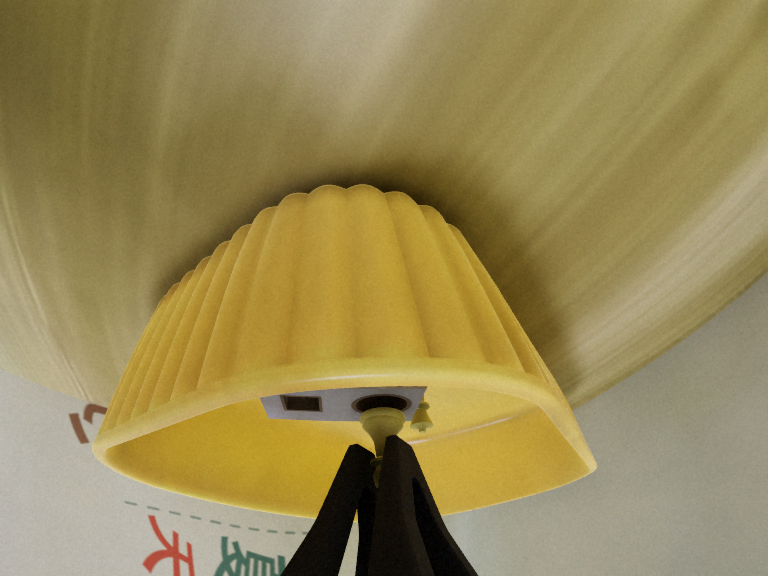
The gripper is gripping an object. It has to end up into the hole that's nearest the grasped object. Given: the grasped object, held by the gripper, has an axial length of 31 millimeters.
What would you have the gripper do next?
Tilt the object's tail end 5.8° away from the camera, pivoting on its leading end. Shift the object 4 mm toward the camera. Then slide it straight in.

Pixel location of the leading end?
[382, 416]

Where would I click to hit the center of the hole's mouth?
[381, 405]

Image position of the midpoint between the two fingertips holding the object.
[380, 444]

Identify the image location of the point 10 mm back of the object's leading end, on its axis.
[383, 440]

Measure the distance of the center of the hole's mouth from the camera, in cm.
14.3 cm

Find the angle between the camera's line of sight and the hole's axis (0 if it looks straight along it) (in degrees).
67.6°

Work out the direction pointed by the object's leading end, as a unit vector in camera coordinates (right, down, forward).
[-0.05, -0.70, 0.72]

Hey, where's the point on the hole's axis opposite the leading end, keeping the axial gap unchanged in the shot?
[381, 412]

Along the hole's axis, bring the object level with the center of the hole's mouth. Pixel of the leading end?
[382, 409]

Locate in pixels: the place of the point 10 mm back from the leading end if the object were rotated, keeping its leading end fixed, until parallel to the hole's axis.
[383, 441]
